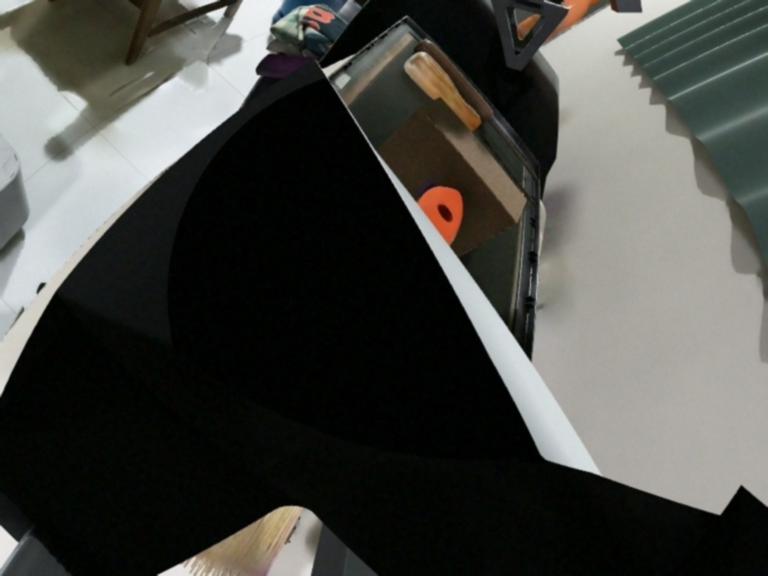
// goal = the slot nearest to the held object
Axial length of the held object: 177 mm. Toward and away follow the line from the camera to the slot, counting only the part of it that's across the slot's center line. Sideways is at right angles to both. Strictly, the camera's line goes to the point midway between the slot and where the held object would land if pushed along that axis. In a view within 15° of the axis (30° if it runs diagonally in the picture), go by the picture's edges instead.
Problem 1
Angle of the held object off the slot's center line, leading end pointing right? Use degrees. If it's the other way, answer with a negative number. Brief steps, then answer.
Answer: Leading end at x=455, y=196
20 mm back along its center line: x=439, y=214
If it were straight, that would be at x=440, y=214
The difference has a component of 0.9 px left
At about 2.27 px/mm, that's 0.9 / 2.27 = 0.4 mm
Its tail end leans asin(0.4 / 20) = 1° that way, so its leading end points right
=> +1
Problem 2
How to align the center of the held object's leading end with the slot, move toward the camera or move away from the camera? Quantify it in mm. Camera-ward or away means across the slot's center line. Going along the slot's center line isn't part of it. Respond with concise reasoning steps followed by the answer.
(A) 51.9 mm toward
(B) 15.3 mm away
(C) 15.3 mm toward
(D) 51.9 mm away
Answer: Leading end at x=455, y=196, slot at x=439, y=205
Gap along the axis ≈ 7.7 mm
Pushed straight in, it lands at x=459, y=190
Its miss has a component of 25.2 px toward the camera
Scale that way ≈ 1.65 px/mm
Offset = 25.2 / 1.65 = 15.3 mm
=> B
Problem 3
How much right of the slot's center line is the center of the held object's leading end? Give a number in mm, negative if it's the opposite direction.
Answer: +3.1
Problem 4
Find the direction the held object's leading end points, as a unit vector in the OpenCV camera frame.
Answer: [0.49, -0.58, 0.65]
